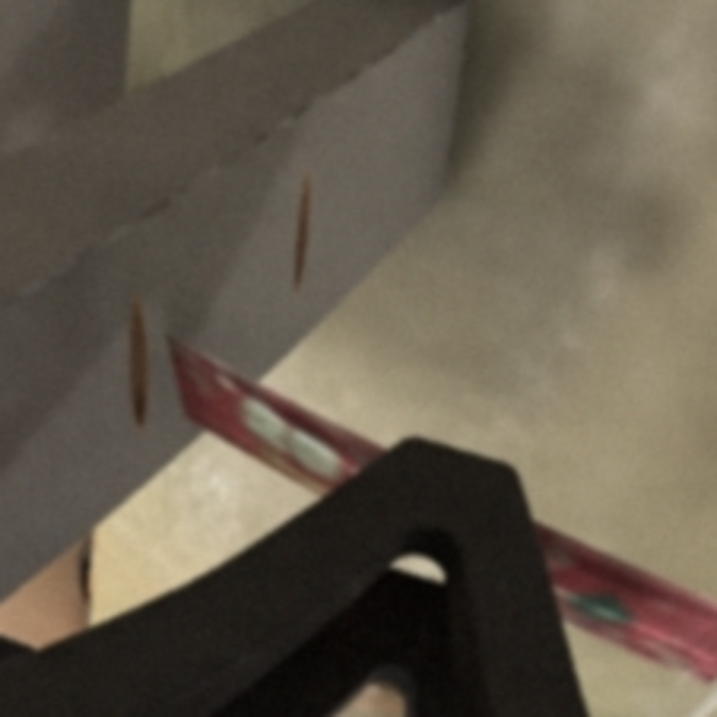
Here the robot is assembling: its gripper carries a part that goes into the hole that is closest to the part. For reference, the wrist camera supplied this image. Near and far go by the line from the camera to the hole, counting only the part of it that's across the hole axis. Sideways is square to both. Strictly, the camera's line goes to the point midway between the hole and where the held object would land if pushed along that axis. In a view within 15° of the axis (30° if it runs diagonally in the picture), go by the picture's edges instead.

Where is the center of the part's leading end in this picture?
[174, 378]
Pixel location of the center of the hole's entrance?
[139, 369]
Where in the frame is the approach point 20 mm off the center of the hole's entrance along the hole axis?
[247, 432]
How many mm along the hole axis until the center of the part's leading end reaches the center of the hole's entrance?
5.9 mm
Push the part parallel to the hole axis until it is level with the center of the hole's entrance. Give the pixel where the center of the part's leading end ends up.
[144, 360]
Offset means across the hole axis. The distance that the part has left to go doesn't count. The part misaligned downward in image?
No
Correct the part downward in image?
Yes
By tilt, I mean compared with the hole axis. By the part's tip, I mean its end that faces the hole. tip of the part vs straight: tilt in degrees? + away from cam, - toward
-1.9°
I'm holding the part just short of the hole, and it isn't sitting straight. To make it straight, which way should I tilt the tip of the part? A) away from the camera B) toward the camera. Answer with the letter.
A
